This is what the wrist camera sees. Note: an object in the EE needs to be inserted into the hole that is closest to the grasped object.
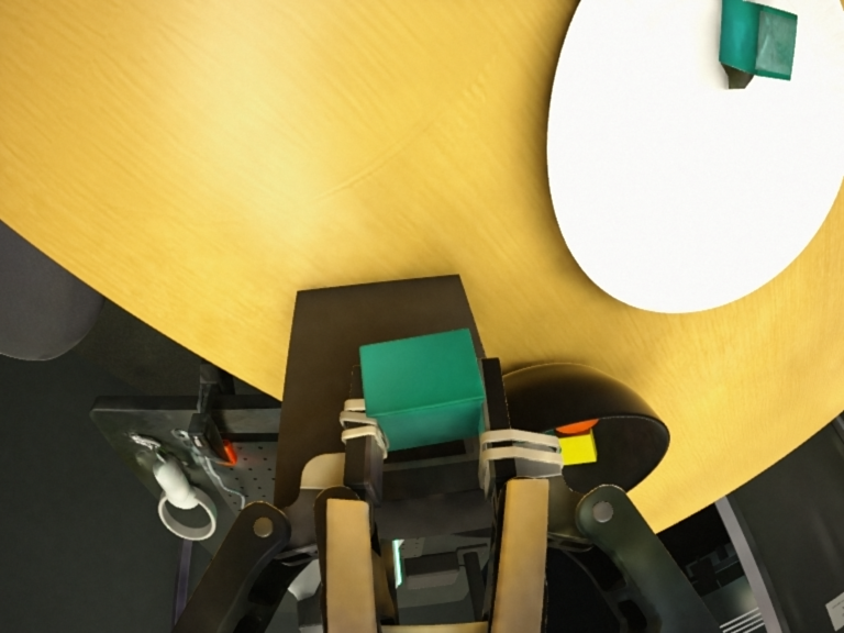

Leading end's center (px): (427, 414)
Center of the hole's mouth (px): (422, 430)
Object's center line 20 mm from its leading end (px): (422, 391)
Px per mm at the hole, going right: 2.8
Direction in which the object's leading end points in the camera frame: [0.08, 0.55, 0.83]
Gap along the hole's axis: 7 mm
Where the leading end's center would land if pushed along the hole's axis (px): (427, 425)
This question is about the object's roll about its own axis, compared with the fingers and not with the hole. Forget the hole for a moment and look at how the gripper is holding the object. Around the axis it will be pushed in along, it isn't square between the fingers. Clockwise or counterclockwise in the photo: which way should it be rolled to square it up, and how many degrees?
clockwise, 6 degrees
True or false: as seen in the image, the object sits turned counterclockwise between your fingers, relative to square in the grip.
True
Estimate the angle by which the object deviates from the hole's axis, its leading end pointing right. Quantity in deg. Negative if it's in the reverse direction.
3
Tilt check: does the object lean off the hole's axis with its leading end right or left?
Right
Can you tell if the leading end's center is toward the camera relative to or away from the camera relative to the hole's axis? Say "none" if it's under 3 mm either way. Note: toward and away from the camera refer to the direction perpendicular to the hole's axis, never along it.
none
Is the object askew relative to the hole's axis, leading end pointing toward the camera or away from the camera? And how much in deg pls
15 deg away
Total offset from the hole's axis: 3 mm
